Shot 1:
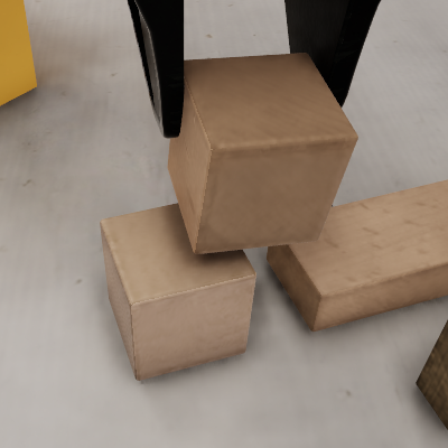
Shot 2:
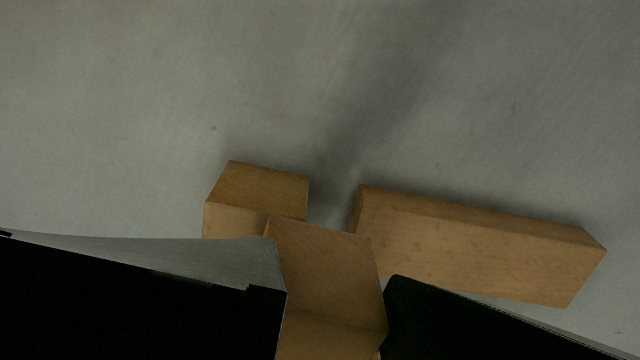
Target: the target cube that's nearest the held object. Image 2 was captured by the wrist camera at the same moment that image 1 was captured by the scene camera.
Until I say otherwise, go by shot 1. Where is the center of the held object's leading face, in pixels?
[239, 203]

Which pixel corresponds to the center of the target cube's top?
[174, 244]

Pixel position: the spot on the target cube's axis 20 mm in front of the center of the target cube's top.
[174, 176]

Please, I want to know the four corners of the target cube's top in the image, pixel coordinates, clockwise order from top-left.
[97, 217], [212, 193], [259, 273], [129, 305]

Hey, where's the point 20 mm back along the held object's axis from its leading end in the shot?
[254, 136]

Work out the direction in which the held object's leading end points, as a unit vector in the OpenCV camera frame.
[-0.05, 0.61, 0.79]

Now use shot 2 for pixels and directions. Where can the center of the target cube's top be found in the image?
[249, 251]

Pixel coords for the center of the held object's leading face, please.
[306, 261]

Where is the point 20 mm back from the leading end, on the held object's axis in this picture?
[306, 320]

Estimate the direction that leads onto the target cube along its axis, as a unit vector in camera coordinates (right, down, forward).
[0.02, -0.46, 0.89]

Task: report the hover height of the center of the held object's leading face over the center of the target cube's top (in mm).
5 mm

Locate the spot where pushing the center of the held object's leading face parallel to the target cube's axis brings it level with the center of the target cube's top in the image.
[307, 251]

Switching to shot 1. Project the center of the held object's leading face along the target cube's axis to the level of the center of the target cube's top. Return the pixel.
[238, 218]

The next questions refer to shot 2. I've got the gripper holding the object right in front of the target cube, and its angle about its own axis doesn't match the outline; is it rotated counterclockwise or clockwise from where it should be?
It's rotated 5° clockwise from where it should be.

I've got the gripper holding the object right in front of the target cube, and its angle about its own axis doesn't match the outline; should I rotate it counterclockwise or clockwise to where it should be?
Rotate it 5° counterclockwise.

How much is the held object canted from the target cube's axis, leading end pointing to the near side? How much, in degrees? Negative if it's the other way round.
6

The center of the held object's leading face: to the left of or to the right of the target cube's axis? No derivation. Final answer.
right

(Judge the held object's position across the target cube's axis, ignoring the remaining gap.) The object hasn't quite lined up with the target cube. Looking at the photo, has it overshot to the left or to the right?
It has overshot to the right.

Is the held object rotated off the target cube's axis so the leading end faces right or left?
left

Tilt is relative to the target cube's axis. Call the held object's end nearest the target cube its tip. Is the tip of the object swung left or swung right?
It's swung left.

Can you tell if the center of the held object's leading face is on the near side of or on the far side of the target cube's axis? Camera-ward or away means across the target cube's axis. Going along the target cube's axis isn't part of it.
near side

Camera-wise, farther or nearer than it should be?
Nearer

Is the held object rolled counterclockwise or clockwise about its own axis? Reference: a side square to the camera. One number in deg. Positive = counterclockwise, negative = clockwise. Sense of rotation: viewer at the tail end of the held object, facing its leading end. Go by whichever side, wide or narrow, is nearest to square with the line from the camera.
-16

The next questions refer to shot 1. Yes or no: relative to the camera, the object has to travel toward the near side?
Yes

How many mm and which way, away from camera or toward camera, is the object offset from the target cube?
10 mm away from the camera.

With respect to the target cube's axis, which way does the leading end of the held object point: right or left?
left

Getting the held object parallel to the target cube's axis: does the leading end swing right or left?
right
